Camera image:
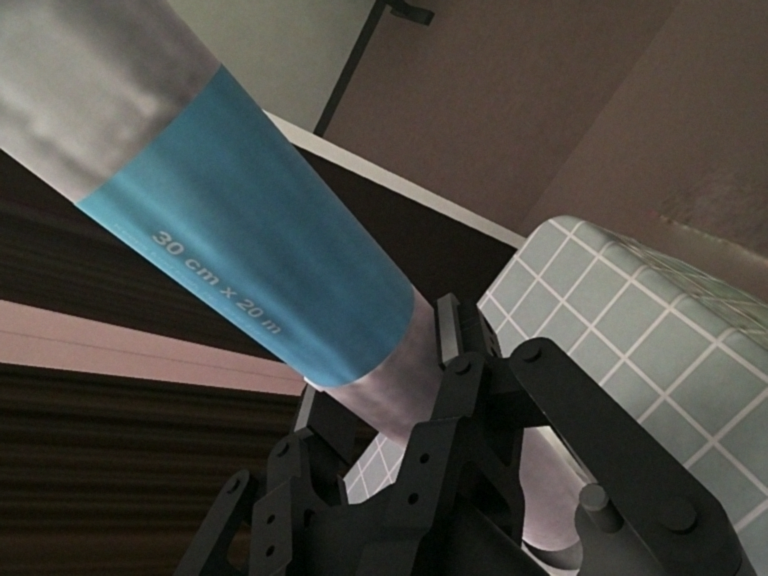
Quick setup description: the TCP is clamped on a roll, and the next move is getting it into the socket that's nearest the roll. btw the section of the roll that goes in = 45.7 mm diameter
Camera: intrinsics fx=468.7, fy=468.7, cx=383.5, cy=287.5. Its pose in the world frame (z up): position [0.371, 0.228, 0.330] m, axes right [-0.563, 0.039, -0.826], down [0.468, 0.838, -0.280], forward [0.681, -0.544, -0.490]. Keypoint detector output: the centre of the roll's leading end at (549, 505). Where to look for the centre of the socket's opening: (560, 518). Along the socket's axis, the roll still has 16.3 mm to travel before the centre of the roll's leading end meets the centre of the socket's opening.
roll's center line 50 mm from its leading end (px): (513, 472)
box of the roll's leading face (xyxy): [510, 465, 592, 551]
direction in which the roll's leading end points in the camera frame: [0.56, 0.60, 0.58]
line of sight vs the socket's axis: 10 deg
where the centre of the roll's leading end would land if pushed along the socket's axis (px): (551, 512)
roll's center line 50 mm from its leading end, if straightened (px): (543, 482)
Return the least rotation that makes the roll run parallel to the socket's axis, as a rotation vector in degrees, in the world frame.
[-5, -15, -6]
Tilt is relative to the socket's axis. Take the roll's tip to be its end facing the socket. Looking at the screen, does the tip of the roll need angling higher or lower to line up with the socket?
Higher
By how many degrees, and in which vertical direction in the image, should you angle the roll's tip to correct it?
7° up
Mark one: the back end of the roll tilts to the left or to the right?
left
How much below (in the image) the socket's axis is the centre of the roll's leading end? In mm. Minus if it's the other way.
-3.8
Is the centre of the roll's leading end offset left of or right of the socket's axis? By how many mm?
left, 4.5 mm
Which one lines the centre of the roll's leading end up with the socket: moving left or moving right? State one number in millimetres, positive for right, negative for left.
4.5
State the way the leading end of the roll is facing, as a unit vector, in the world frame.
[0.36, 0.21, -0.91]
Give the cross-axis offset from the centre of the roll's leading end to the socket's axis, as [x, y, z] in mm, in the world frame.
[-3.8, 3.8, -2.4]
